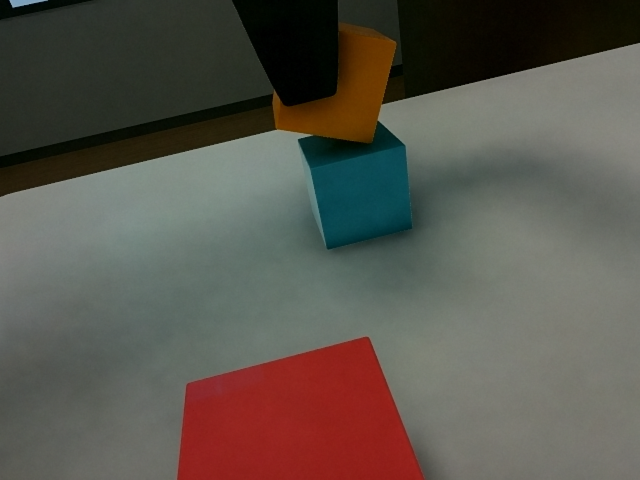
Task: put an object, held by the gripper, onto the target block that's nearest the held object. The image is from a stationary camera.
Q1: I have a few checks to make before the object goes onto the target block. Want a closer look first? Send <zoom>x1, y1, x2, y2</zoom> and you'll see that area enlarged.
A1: <zoom>190, 20, 440, 270</zoom>
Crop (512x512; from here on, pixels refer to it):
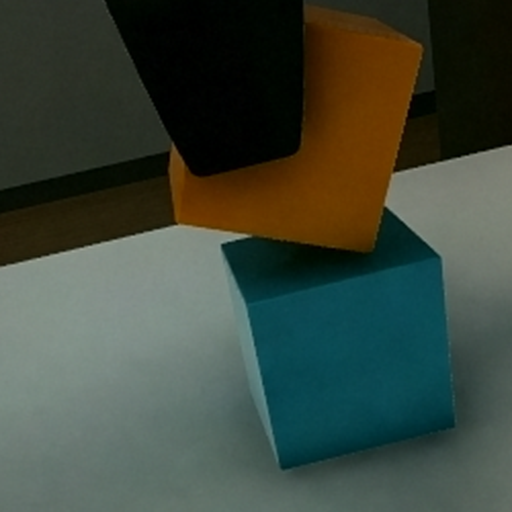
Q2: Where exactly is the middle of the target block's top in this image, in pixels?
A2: [321, 248]
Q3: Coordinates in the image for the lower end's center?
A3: [263, 210]
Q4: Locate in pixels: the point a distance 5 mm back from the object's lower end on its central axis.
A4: [268, 187]
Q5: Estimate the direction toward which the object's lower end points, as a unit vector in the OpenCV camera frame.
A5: [-0.19, 0.85, 0.48]
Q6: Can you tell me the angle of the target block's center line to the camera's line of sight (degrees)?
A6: 71
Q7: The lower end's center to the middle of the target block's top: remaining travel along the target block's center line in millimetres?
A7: 9 mm
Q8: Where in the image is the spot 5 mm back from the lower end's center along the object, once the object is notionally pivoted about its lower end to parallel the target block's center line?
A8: [259, 187]
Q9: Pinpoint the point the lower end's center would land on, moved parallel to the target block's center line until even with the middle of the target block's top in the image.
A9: [271, 249]
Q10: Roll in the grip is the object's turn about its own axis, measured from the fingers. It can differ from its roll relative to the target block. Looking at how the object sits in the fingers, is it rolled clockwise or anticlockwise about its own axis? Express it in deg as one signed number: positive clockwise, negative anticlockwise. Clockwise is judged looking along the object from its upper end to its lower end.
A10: -3
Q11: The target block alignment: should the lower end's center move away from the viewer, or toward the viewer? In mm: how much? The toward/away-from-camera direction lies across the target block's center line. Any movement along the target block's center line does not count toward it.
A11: 5 mm toward
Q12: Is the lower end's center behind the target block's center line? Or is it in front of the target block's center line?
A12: Behind
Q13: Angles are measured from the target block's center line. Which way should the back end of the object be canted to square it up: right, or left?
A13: It should be canted left.
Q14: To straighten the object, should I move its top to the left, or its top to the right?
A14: Top to the left
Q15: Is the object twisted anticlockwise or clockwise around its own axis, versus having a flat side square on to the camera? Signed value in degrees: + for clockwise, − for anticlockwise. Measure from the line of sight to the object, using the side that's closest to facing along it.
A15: -10
